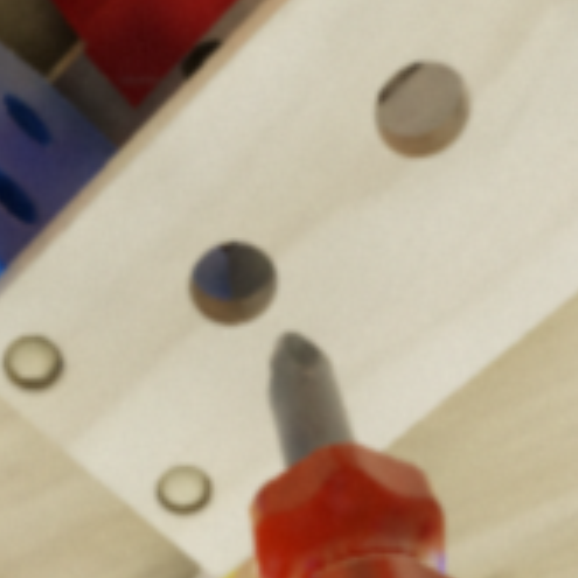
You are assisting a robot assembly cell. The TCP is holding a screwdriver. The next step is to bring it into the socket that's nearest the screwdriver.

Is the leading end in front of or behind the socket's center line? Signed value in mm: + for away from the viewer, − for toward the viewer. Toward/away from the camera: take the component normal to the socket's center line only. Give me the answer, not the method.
-4
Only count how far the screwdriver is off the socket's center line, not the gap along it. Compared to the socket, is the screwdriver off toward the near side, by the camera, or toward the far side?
Toward the near side, 4 mm.
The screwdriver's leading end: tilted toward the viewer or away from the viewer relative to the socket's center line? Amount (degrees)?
Away, 1 degree
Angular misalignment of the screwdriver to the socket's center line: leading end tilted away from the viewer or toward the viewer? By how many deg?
Away, 1 degree
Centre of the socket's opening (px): (233, 284)
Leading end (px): (289, 342)
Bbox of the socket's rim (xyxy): [190, 242, 277, 324]
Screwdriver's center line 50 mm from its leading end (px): (337, 516)
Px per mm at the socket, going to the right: 6.0
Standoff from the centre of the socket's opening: 30 mm
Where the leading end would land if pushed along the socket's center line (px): (277, 257)
